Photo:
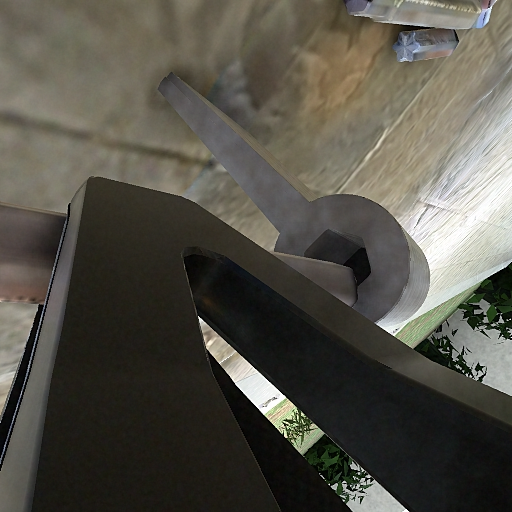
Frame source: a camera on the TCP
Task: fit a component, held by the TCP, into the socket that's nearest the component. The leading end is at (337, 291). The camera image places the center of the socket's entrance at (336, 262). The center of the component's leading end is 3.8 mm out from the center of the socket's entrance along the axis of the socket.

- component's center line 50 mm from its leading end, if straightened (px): (193, 270)
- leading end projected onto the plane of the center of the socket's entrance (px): (342, 291)

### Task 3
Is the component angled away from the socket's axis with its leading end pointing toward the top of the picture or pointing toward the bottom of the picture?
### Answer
down

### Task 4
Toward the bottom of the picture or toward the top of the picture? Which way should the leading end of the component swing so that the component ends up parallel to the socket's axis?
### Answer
up
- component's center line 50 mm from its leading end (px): (66, 258)

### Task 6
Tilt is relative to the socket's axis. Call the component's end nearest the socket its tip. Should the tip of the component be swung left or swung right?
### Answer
It should be swung left.

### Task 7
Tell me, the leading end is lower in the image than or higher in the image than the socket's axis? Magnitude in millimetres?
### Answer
lower, 5.6 mm

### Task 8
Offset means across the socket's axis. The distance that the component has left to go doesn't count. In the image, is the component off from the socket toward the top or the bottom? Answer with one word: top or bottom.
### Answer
bottom
